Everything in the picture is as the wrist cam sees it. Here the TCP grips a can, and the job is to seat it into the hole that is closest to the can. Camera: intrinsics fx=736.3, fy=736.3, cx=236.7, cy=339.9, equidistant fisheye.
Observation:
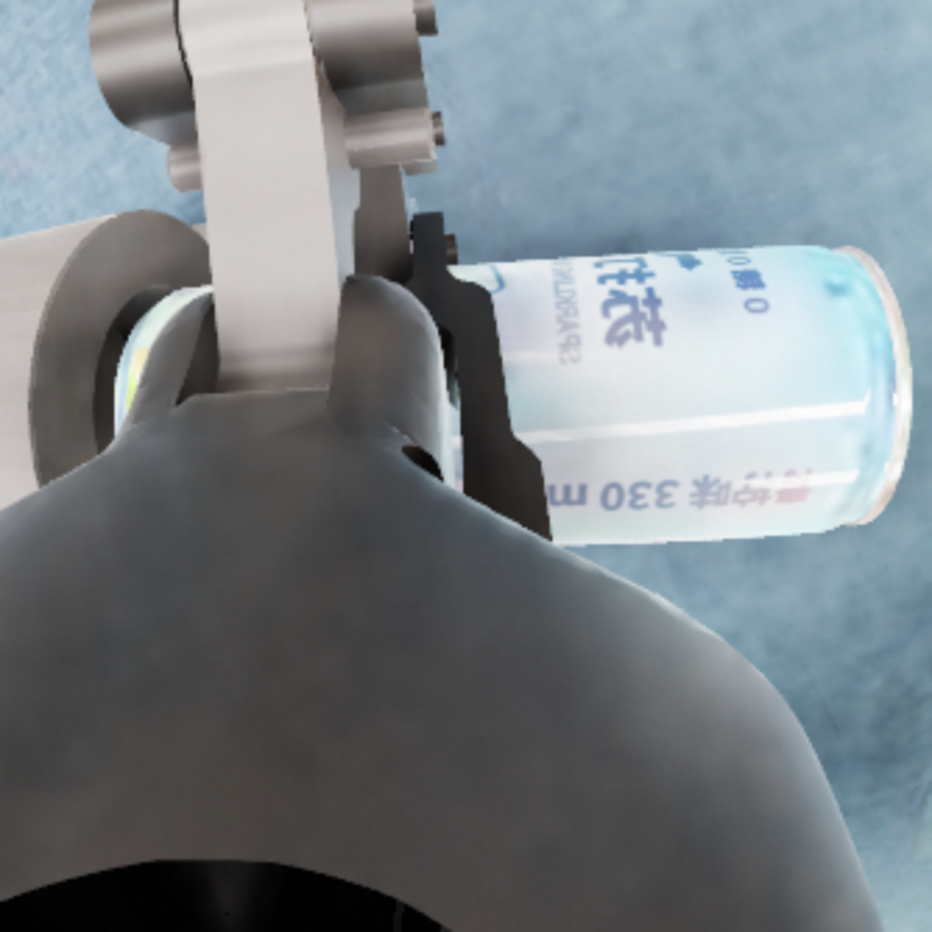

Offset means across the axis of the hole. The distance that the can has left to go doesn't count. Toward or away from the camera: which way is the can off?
Toward the camera
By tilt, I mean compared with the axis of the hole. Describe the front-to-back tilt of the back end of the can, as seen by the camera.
Leaning away from the camera
